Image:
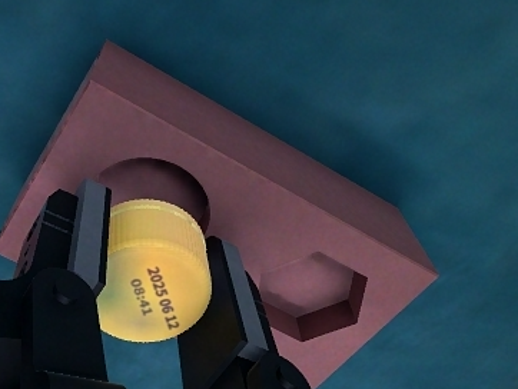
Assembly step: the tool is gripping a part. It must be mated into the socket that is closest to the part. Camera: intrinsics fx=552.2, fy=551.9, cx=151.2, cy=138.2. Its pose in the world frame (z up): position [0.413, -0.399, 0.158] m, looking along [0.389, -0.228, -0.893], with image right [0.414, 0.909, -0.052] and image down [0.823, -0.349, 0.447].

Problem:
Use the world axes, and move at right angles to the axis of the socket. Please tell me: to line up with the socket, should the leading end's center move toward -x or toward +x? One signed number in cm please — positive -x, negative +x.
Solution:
+0.2

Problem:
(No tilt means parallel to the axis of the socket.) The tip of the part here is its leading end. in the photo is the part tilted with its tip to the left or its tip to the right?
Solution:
left

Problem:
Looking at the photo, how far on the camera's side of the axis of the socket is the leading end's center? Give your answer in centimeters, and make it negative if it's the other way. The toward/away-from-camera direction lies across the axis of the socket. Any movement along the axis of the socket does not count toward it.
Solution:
-0.2

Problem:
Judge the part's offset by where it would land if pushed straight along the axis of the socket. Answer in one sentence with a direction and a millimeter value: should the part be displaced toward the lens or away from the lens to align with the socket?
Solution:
It should be displaced 2 mm toward the lens.

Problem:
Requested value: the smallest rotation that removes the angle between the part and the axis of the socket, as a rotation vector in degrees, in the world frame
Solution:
[5, -2, 0]

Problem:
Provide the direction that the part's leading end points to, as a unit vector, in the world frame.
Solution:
[-0.04, -0.08, -1.00]

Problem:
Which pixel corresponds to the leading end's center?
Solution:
(144, 250)

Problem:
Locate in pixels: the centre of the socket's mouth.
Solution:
(146, 213)

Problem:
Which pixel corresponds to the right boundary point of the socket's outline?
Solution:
(209, 220)

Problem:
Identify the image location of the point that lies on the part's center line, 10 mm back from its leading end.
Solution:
(145, 276)

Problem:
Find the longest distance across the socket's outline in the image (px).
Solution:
128

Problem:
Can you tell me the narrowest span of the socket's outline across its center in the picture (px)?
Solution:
106

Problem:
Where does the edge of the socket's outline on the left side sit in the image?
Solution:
(82, 206)

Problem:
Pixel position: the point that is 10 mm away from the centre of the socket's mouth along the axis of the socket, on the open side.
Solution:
(143, 236)

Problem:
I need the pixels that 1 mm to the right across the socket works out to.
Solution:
3.7

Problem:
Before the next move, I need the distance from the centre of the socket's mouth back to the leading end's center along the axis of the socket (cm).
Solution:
1.3

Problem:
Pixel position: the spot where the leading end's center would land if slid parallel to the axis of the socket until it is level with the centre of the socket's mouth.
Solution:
(147, 220)

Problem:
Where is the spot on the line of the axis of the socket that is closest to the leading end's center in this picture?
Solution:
(143, 242)
